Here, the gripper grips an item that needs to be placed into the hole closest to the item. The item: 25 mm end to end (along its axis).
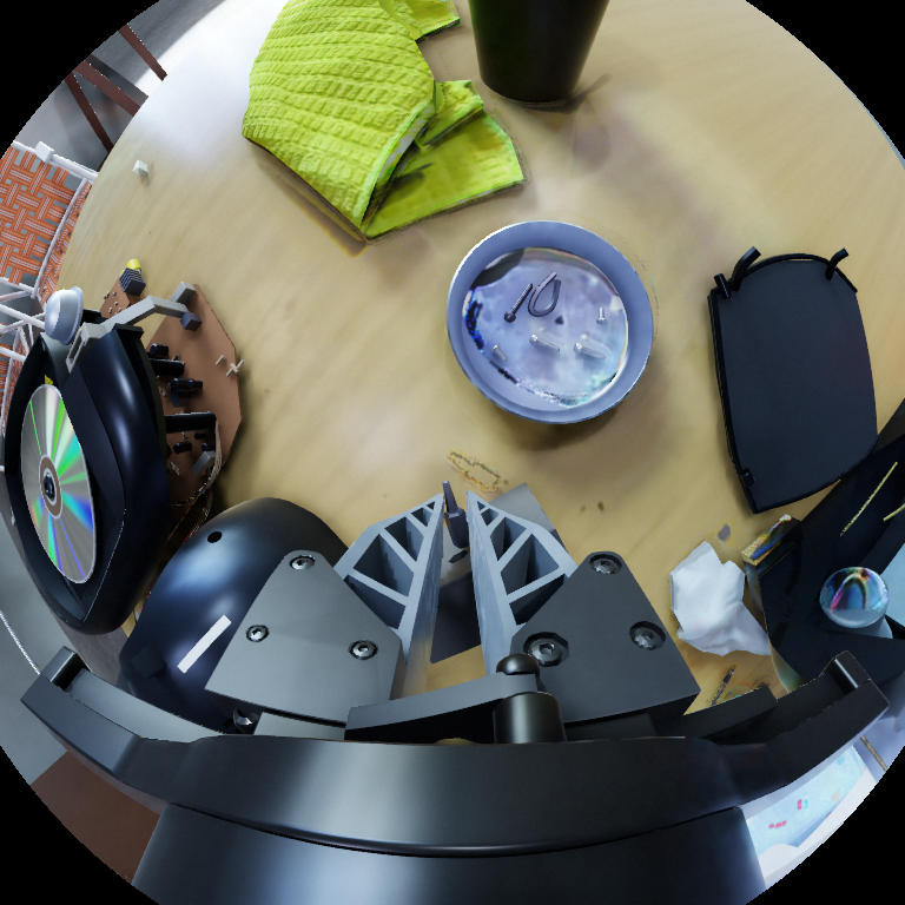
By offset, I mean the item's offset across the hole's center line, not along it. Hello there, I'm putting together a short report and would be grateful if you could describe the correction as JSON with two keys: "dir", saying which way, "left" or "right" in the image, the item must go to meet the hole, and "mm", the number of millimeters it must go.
{"dir": "left", "mm": 4}

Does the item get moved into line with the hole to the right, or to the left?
left

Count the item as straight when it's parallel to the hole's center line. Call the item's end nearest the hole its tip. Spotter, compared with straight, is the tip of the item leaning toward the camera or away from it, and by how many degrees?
Away from the camera, 16.0°

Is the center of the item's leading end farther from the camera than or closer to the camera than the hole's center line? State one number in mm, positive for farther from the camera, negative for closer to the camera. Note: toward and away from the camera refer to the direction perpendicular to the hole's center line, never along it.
1
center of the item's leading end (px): [464, 543]
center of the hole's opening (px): [458, 556]
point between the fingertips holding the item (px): [455, 515]
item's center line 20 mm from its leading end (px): [447, 493]
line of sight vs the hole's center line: 71.7°
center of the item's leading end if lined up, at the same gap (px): [454, 551]
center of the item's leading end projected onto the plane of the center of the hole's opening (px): [467, 549]
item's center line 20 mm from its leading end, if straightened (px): [434, 495]
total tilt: 19.2°
